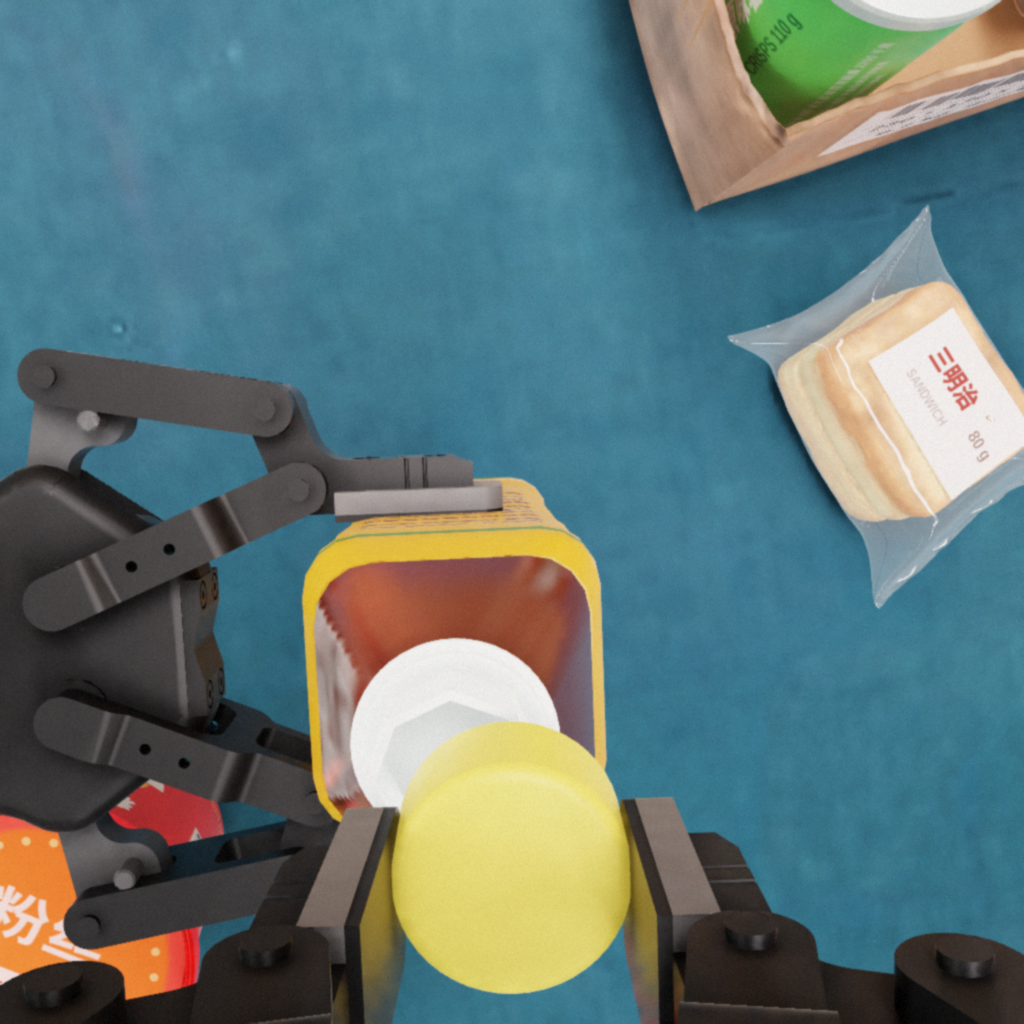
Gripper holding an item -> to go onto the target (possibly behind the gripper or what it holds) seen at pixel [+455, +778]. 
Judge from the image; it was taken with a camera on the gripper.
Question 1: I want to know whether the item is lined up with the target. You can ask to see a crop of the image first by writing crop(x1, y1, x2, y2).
crop(290, 504, 810, 1024)
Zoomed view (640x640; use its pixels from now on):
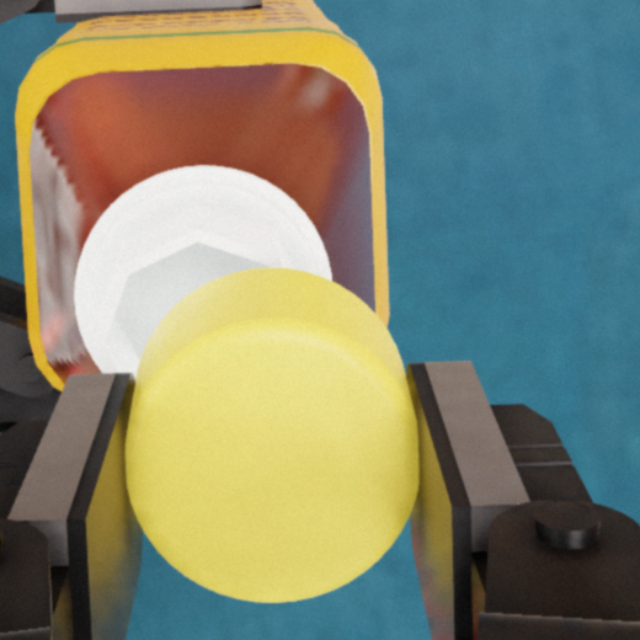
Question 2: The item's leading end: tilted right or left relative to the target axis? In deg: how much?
1° right
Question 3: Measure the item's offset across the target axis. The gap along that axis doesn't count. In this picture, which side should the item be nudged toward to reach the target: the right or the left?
It should be nudged toward the left.
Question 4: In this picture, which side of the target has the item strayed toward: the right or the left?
It has strayed toward the right.
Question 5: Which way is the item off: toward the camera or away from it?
Away from the camera, 6 mm.
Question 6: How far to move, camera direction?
6 mm toward the camera.
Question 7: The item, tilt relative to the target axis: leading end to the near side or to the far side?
near side
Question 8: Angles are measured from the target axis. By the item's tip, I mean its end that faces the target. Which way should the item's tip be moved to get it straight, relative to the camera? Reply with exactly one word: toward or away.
away
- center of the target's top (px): (203,338)
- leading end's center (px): (270,399)
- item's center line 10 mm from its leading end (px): (272,436)
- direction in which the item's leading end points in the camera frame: [-0.02, -0.13, 0.99]
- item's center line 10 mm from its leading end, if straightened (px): (274,434)
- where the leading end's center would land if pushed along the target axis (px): (269,388)
